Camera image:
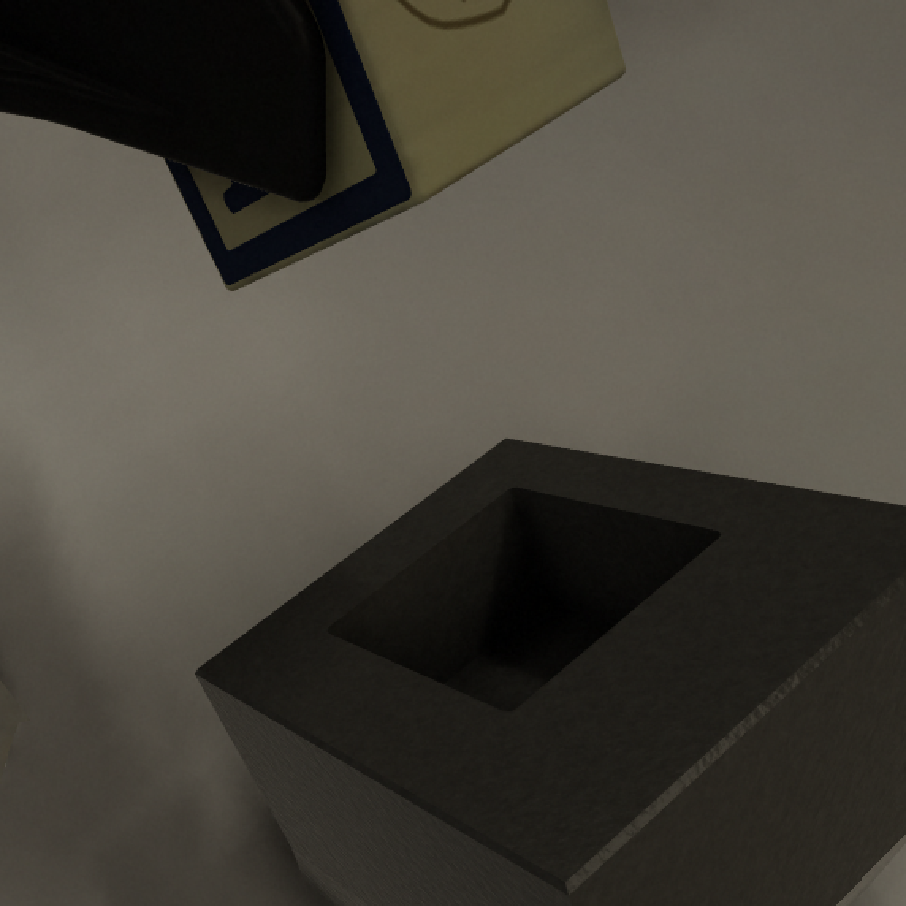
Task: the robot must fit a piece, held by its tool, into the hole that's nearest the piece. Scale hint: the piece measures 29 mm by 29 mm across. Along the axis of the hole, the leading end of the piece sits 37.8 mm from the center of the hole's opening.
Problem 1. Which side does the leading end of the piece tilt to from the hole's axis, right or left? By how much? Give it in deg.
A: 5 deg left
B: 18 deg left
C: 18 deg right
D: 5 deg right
D
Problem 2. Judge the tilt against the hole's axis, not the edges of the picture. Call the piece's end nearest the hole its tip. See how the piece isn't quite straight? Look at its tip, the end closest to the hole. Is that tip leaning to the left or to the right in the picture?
Right
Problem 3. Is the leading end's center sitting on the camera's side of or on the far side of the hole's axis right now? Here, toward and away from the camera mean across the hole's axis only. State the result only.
far side
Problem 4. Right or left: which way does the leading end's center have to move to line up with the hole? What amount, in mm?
left, 1.9 mm
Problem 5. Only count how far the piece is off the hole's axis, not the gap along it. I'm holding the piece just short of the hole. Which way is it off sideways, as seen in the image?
Right.
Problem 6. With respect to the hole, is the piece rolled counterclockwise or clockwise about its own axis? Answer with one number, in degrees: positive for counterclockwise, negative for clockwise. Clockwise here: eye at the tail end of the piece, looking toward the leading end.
+9
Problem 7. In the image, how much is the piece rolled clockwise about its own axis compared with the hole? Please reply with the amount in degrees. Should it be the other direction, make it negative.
-9
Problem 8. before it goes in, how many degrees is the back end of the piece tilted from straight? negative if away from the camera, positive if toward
-10°
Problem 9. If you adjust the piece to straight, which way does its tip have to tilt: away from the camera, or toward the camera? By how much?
Away from the camera, 10 degrees
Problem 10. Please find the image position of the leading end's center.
(416, 190)
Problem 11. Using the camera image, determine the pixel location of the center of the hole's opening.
(511, 584)
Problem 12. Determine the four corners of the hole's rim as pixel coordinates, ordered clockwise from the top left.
(323, 630), (512, 486), (725, 532), (509, 713)
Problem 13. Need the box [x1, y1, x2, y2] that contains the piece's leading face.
[225, 71, 631, 296]
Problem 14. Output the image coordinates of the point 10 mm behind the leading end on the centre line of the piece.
(372, 73)
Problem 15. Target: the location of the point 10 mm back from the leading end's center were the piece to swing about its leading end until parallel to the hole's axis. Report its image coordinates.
(382, 69)
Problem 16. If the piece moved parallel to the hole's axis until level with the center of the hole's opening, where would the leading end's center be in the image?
(515, 536)
